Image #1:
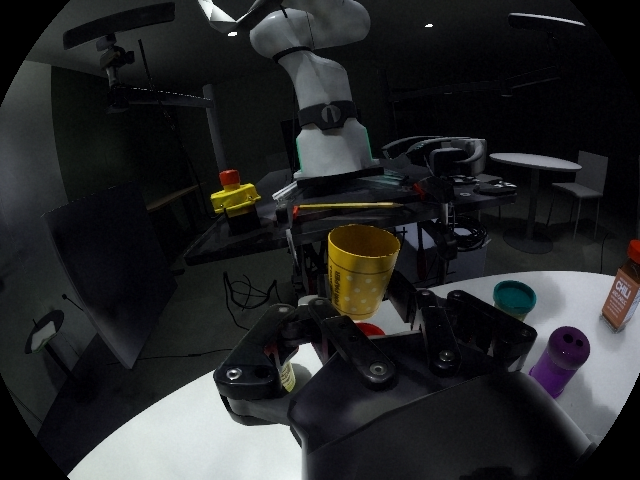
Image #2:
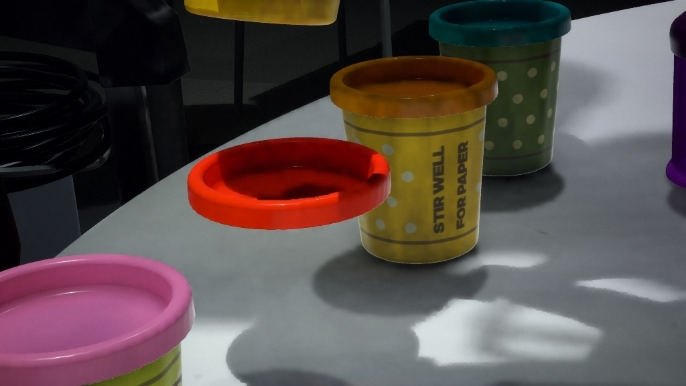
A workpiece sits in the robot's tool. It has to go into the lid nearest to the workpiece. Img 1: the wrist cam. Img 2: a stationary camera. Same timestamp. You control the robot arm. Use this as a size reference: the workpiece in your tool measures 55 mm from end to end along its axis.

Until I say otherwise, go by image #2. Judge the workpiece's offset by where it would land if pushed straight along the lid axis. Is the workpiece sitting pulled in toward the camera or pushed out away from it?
Pushed out away from the camera, 4.4 mm.

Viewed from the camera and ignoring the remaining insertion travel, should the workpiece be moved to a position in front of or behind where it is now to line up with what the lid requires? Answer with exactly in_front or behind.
in_front

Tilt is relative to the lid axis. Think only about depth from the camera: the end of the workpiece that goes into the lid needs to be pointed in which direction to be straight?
Away from the camera

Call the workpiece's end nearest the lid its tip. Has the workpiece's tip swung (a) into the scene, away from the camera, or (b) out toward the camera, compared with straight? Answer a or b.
b

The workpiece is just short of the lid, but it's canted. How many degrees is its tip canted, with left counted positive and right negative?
+10°

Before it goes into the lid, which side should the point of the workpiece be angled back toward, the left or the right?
It should be angled back toward the right.

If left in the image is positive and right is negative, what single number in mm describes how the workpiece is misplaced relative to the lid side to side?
+4.2 mm
